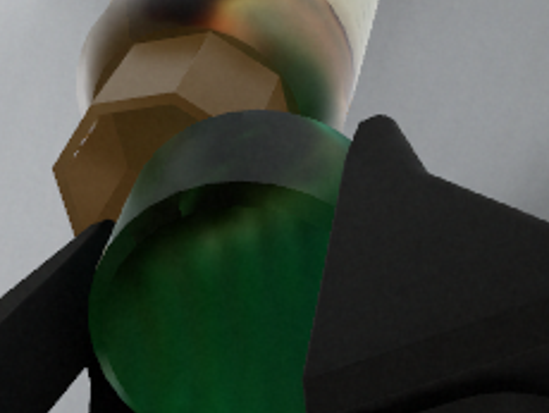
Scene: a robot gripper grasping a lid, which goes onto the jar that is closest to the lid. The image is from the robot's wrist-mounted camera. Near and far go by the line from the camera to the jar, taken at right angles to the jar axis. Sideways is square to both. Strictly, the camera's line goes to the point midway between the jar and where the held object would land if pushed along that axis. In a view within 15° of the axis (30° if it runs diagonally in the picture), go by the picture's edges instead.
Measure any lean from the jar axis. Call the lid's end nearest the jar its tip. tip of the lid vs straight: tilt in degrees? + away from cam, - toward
+8°
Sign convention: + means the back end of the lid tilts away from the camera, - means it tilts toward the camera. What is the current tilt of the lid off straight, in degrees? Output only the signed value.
-8
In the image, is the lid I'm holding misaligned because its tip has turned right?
No
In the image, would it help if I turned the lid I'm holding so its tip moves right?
Yes
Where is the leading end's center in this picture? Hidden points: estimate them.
[262, 238]
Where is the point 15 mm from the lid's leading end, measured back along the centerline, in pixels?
[249, 299]
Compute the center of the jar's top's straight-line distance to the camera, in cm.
15.5 cm
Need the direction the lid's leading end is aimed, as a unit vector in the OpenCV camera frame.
[0.12, -0.35, 0.93]
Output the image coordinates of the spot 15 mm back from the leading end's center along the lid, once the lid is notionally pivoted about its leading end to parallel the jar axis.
[236, 312]
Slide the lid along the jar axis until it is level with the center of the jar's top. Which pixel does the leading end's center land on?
[269, 218]
